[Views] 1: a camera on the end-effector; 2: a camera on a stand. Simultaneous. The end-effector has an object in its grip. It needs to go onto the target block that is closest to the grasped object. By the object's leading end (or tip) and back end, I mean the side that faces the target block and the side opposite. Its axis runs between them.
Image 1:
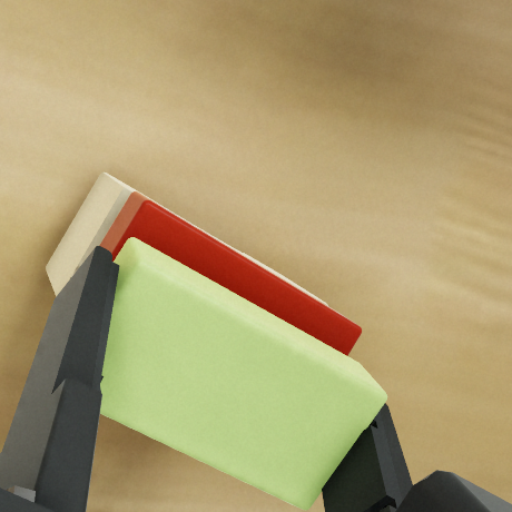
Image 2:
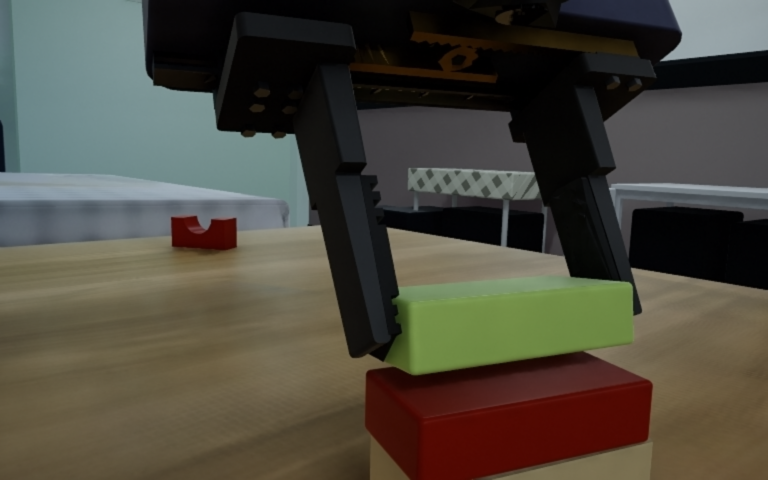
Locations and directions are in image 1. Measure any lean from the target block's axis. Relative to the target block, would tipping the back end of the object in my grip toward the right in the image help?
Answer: Yes
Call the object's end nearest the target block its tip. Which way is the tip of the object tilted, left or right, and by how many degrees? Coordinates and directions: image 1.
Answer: Right, 3.8 degrees
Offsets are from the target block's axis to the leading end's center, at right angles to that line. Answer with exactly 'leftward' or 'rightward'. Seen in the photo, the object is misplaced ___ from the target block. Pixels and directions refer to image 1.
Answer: leftward
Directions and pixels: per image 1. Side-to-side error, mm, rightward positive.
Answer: -4.4 mm
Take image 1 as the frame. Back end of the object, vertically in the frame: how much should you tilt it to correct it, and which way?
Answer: 6.4°, up
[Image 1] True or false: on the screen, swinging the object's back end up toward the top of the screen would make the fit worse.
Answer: False
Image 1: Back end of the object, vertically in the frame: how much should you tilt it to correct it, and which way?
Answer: 6.4°, up
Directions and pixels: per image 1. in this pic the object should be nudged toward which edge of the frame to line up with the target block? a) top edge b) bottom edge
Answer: a
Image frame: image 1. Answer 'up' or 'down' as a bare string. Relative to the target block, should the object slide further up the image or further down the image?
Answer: up
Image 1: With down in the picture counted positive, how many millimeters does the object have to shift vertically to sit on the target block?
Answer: -5.4 mm
